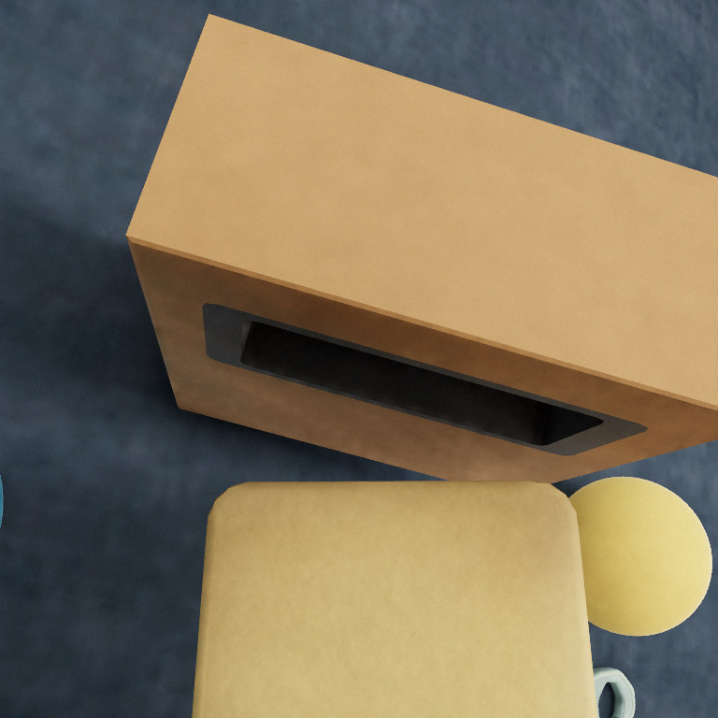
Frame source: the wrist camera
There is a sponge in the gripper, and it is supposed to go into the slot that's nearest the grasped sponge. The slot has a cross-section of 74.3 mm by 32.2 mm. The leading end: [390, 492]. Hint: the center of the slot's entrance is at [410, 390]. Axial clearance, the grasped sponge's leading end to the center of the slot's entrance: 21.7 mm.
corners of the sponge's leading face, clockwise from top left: [224, 479], [558, 478], [532, 503], [251, 503]
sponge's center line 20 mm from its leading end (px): [391, 592]
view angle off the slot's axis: 73°
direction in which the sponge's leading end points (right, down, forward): [0.01, -0.93, 0.36]
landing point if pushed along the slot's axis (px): [411, 394]
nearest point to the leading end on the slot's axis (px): [388, 489]
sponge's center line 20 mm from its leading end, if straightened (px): [368, 590]

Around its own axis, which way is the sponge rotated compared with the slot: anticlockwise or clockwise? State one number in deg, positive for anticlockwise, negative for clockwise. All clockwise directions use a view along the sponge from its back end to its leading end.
13

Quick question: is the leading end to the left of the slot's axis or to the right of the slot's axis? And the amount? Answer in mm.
0.4 mm right

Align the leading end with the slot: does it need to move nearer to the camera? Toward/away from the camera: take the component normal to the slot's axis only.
yes

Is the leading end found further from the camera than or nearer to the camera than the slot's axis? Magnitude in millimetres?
3.0 mm further

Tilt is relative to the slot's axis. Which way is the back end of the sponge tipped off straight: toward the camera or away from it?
The back end is tipped toward the camera.

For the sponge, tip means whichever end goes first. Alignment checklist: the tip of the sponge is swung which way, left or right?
left

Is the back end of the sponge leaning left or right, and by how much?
Right, 13°
